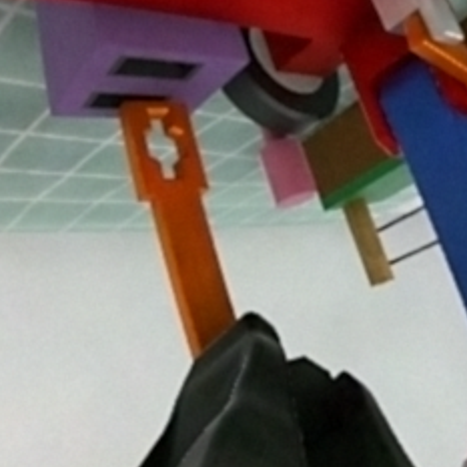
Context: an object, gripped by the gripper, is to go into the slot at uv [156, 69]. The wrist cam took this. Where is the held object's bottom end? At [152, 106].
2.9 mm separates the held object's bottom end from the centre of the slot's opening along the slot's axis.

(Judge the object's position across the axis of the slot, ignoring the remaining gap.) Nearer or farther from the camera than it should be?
farther
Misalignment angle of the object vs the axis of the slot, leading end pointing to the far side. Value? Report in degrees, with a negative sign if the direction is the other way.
1
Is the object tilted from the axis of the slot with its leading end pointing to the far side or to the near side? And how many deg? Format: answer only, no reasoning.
1° to the far side
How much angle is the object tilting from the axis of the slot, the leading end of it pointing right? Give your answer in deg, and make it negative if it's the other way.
1
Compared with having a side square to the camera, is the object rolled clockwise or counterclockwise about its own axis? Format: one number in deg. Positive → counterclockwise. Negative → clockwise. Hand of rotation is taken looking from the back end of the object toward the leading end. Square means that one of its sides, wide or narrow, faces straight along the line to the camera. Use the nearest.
-30
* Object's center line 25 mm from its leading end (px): [174, 196]
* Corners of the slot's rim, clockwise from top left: [126, 57], [198, 64], [183, 79], [113, 74]
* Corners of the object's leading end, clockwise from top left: [124, 100], [186, 101], [178, 111], [117, 110]
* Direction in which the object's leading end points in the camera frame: [-0.31, -0.90, 0.31]
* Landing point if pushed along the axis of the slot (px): [150, 96]
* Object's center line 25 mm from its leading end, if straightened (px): [176, 196]
